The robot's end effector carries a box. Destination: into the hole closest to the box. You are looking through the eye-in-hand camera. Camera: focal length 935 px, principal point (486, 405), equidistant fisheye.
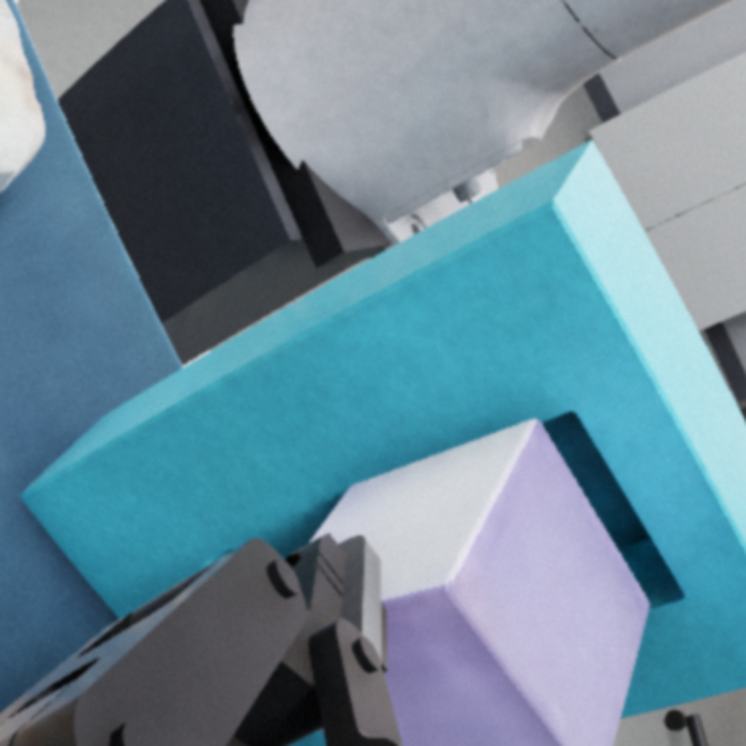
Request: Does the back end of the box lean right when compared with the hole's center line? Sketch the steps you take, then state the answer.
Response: Leading end at (499, 543)
50 mm back along its center line: (414, 714)
If it were straight, that would be at (430, 712)
The difference has a component of 13.7 px left
At about 5.62 px/mm, that's 13.7 / 5.62 = 2.4 mm
Its back end leans asin(2.4 / 50) = 3° that way, so its leading end points right
So: No
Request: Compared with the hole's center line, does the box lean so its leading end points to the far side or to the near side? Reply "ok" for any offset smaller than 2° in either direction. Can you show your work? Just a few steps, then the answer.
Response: If it were straight, the box would be seen about 41° from end-on
It's seen about 44° from end-on
Its back end leans 44 - 41 = 3° to the far side, so its leading end points to the near side
So: Near side
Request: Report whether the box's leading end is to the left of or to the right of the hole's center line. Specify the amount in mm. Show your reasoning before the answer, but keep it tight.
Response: Leading end at (499, 543), hole at (530, 545)
Gap along the axis ≈ 2.4 mm
Pushed straight in, it lands at (501, 536)
Its miss has a component of 29.9 px left
Scale that way ≈ 4.58 px/mm
Offset = 29.9 / 4.58 = 6.5 mm
So: Left, 6.5 mm
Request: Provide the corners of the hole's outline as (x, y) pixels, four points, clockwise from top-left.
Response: (374, 489), (574, 409), (686, 598), (494, 652)
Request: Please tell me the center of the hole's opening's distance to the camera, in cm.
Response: 20.4 cm
